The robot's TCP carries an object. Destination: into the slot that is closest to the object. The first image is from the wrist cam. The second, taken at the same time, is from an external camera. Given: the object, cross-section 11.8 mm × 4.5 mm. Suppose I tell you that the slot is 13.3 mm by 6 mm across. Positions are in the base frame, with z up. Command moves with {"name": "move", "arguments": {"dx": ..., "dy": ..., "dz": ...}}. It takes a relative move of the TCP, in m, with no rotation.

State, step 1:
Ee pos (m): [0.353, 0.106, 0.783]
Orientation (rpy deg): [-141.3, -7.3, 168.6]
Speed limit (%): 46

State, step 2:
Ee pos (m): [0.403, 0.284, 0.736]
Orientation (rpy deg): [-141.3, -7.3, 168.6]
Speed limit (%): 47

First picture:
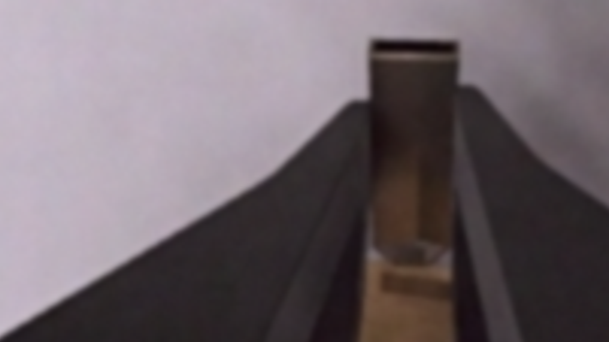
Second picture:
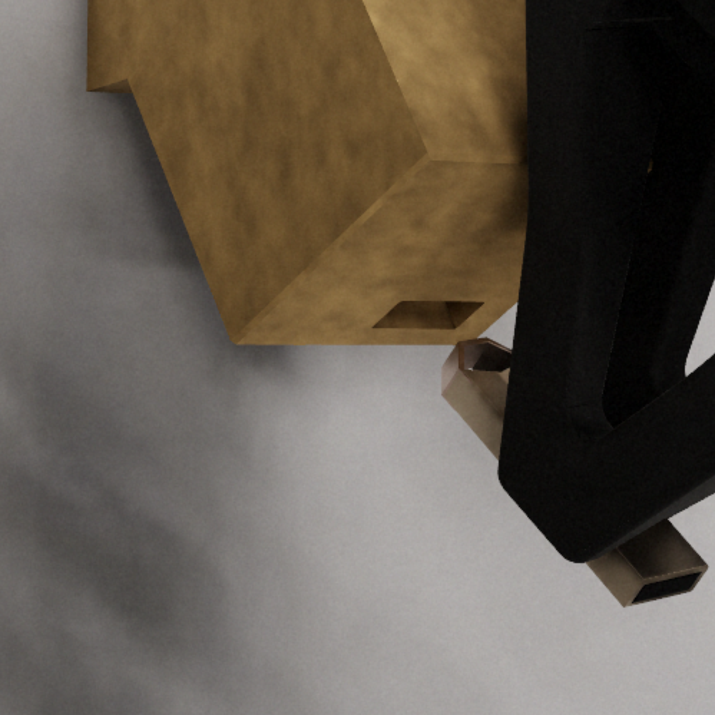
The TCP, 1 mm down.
{"name": "move", "arguments": {"dx": 0.000, "dy": 0.000, "dz": -0.001}}
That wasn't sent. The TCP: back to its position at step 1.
{"name": "move", "arguments": {"dx": -0.050, "dy": -0.178, "dz": 0.047}}
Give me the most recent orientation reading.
[-141.3, -7.3, 168.6]
